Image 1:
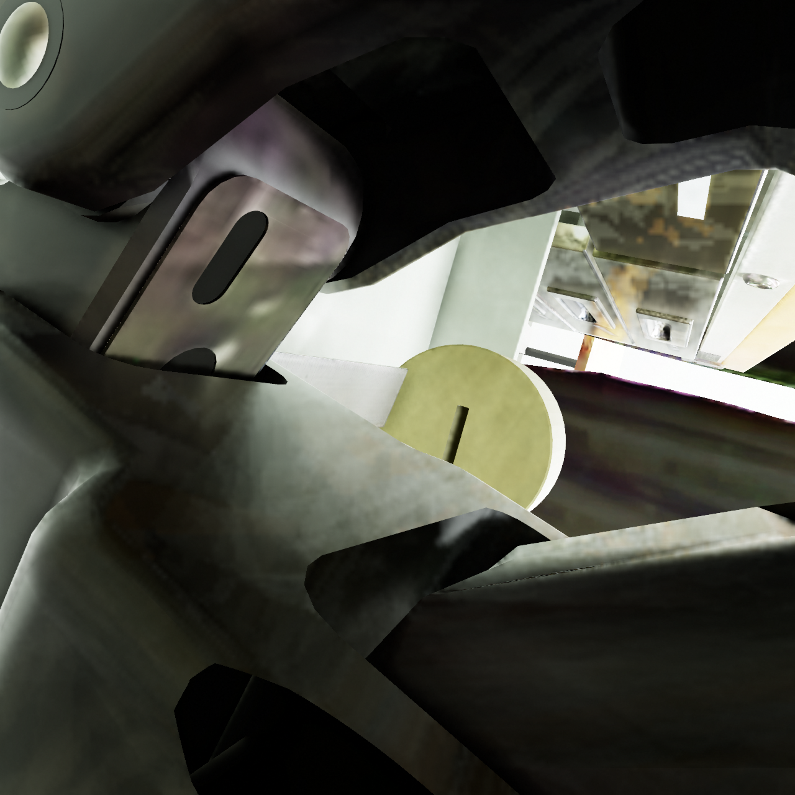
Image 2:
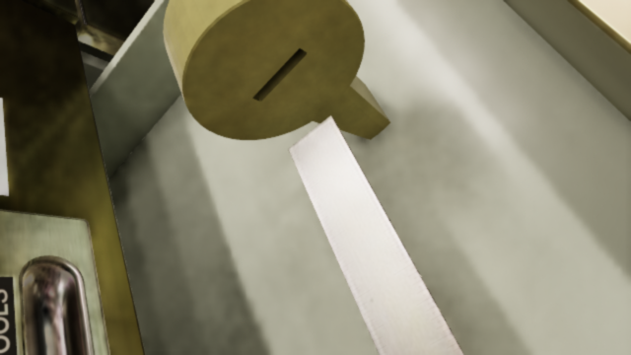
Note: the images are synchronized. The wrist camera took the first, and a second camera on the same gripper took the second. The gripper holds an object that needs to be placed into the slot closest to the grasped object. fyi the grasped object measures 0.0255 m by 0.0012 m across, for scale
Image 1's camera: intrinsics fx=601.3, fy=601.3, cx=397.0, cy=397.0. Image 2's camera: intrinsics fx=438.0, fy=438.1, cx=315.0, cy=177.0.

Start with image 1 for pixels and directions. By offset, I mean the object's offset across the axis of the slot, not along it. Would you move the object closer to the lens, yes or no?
Yes

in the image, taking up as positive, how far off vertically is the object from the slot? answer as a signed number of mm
+17.5 mm

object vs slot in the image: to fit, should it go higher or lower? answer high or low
low

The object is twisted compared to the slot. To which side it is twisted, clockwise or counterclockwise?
Clockwise

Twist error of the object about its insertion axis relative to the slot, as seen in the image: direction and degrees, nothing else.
clockwise 8.2°

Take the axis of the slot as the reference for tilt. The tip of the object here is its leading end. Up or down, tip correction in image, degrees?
Down 2.0°

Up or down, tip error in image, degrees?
Up 2.0°

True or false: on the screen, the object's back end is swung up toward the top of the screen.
False

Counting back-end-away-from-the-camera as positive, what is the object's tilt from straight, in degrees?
-4.3 degrees

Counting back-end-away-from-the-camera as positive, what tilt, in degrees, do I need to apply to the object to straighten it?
4.3 degrees

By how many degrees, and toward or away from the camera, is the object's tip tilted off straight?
4.3 degrees, away from the camera.
